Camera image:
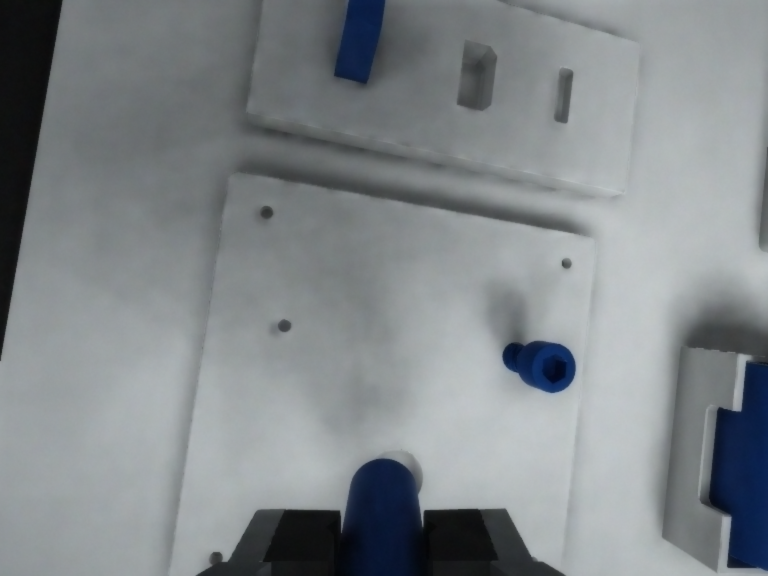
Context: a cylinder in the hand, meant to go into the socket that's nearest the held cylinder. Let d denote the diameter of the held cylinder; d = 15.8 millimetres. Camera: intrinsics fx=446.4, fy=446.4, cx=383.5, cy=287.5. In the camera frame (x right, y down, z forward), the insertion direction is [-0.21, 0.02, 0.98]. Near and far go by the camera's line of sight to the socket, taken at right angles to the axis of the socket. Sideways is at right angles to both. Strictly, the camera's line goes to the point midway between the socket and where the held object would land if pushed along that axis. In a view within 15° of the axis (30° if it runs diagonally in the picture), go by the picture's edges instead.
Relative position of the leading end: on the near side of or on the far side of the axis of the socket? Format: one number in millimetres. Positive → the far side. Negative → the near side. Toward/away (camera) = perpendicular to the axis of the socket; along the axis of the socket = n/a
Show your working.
Leading end at [383, 491], socket at [393, 479]
Gap along the axis ≈ 18.5 mm
Pushed straight in, it lands at [369, 462]
Its miss has a component of 27.9 px to the near side
Scale that way ≈ 3.5 px/mm
Offset = 27.9 / 3.5 = 8.0 mm
=> -8.0
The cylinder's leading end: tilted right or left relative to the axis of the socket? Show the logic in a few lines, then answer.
Leading end at [383, 491]
20 mm back along its center line: [382, 540]
If it were straight, that would be at [405, 535]
The difference has a component of 22.7 px left
At about 5.44 px/mm, that's 22.7 / 5.44 = 4.2 mm
Its tail end leans asin(4.2 / 20) = 12° that way, so its leading end points right
=> right
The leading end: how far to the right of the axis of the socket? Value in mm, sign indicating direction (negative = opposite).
-3.7
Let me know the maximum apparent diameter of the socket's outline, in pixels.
62
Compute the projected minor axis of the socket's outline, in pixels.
56
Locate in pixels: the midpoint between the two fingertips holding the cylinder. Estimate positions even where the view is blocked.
[382, 543]
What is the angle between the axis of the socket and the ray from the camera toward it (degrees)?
26
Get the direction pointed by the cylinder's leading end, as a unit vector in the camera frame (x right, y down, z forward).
[0.01, -0.01, 1.00]
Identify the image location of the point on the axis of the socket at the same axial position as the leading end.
[412, 510]
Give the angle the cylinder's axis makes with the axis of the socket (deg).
13
